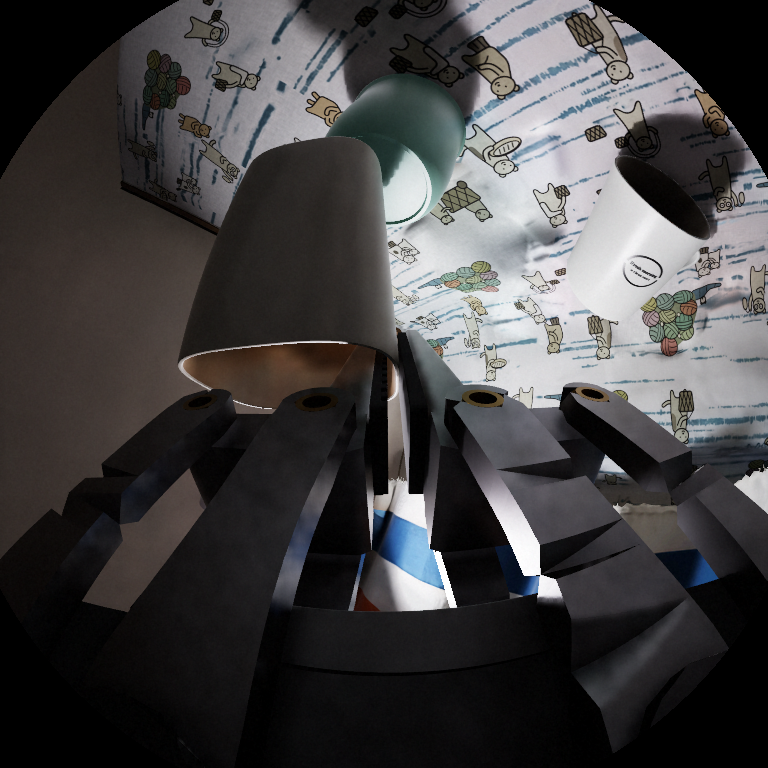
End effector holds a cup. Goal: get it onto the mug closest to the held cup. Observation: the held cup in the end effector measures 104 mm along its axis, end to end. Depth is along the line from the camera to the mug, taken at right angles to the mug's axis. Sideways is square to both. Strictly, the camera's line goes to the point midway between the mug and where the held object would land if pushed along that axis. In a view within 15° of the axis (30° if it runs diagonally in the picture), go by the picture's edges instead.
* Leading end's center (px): [318, 191]
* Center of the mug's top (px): [374, 184]

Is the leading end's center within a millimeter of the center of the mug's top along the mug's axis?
No
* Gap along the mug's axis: 22.1 mm
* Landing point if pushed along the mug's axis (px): [333, 169]

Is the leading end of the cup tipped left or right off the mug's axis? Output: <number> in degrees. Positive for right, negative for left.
-15

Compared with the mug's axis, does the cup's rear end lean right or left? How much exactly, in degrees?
15° right

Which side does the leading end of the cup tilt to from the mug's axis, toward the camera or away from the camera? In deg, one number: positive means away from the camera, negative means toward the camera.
+9

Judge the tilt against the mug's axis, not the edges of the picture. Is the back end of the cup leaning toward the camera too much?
Yes

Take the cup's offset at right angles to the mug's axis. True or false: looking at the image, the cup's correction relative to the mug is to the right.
True
